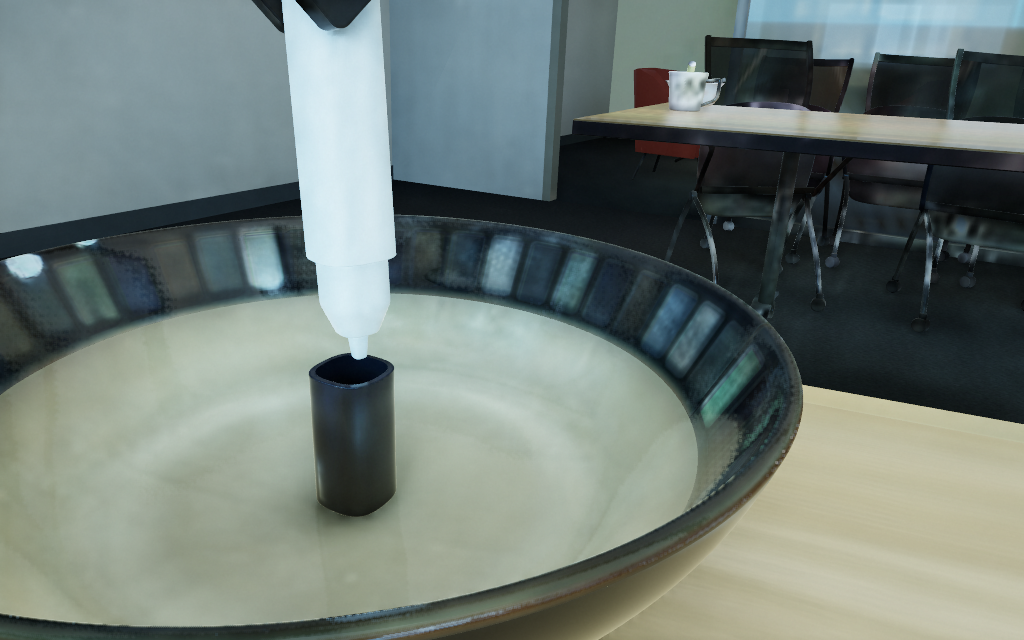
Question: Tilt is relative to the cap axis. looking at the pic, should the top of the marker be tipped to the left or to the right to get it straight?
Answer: right

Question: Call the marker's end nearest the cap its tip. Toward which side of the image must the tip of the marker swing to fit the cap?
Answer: Left

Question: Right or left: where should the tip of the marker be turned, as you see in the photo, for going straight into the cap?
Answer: left

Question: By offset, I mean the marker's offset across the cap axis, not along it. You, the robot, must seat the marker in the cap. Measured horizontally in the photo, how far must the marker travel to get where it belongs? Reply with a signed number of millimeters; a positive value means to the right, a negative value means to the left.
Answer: -1.9 mm

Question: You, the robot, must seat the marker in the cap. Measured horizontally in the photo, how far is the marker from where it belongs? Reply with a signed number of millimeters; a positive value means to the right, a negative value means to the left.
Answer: +1.9 mm
